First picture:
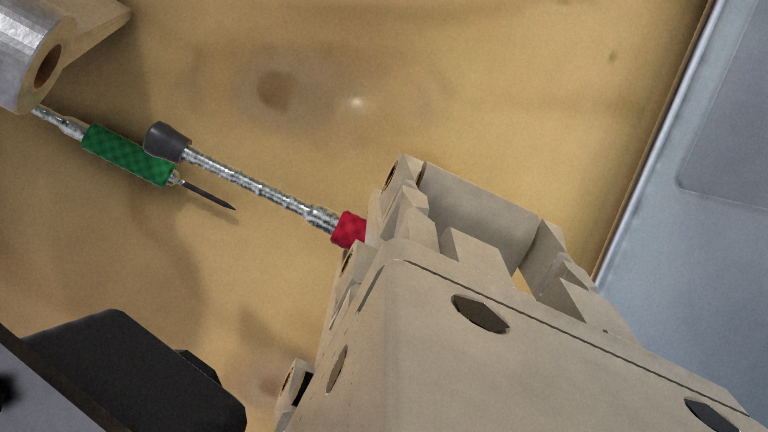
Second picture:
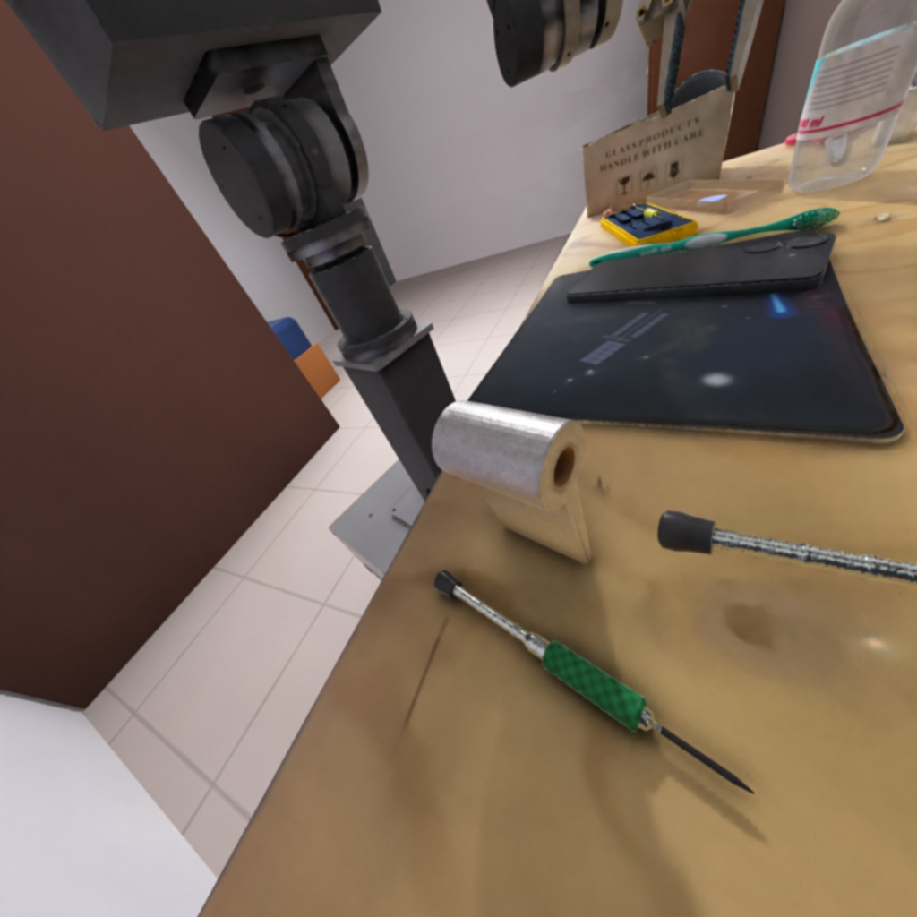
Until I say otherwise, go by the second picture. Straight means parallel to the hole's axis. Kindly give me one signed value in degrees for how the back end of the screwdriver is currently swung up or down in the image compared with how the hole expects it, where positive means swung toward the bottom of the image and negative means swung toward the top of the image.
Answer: -10°

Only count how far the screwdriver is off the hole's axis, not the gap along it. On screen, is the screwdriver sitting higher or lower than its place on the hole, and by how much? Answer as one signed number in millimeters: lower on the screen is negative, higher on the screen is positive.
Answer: -8 mm

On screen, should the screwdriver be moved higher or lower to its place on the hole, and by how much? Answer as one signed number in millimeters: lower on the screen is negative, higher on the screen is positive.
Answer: +8 mm

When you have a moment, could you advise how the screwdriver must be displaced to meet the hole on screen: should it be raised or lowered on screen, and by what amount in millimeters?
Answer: Raised, 8 mm

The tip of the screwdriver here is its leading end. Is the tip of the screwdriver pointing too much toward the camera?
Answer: No

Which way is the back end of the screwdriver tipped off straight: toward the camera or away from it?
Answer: The back end is tipped toward the camera.

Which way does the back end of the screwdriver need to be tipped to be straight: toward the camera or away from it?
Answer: The back end needs to be tipped away from the camera.
